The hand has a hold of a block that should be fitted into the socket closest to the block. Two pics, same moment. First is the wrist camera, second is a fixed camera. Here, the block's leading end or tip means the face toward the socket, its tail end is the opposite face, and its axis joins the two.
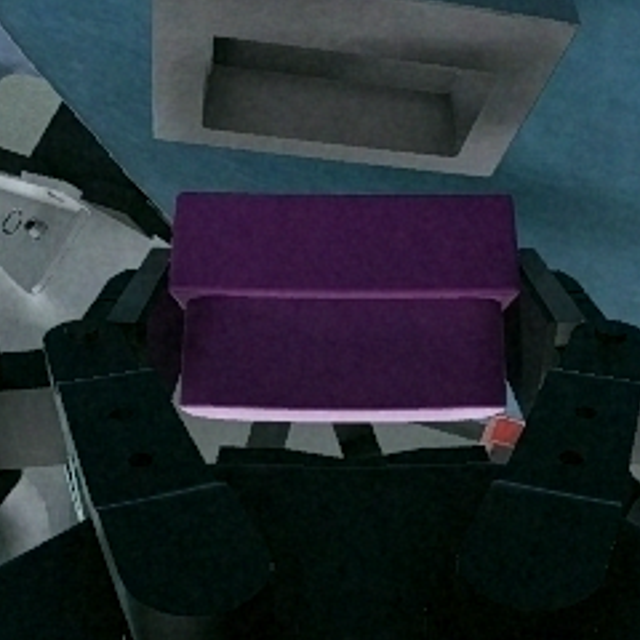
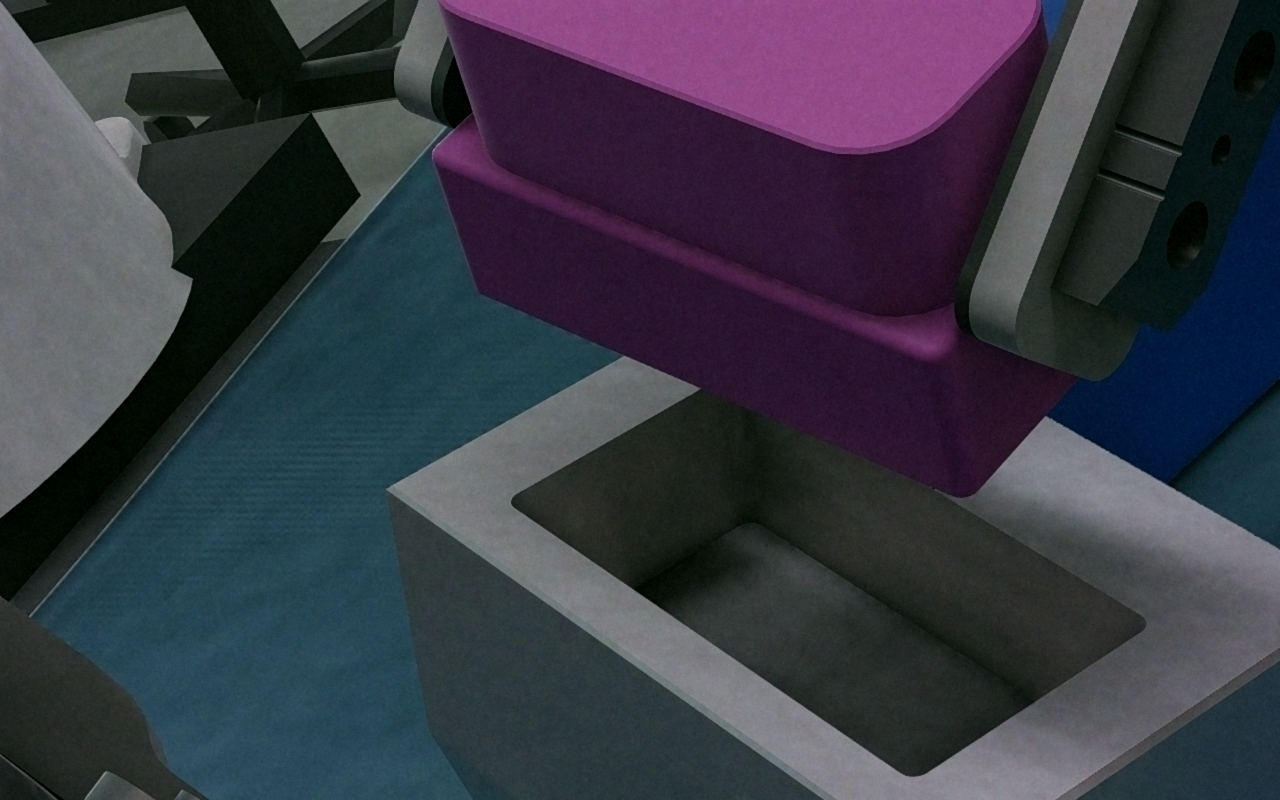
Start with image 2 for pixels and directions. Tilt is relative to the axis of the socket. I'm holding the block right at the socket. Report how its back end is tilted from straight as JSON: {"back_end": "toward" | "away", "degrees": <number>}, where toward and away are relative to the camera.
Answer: {"back_end": "toward", "degrees": 8}

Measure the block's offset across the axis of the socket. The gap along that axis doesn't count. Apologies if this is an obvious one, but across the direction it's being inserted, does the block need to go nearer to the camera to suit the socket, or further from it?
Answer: nearer

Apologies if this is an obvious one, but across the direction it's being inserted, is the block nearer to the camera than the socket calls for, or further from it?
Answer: further

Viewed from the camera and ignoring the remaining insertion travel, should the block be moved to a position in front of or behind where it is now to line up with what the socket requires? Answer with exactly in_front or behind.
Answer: in_front

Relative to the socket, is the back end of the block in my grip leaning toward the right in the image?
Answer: No

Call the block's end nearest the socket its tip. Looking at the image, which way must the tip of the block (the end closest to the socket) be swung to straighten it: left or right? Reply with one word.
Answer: left

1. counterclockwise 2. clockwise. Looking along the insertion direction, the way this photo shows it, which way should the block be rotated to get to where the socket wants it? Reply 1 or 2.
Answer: 2

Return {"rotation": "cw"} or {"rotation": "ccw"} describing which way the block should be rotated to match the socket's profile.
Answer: {"rotation": "cw"}

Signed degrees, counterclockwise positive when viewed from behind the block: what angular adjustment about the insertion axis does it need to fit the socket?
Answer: -10

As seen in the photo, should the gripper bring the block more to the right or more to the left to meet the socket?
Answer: It should bring it more to the left.

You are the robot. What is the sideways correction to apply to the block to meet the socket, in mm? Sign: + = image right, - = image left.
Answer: -1 mm
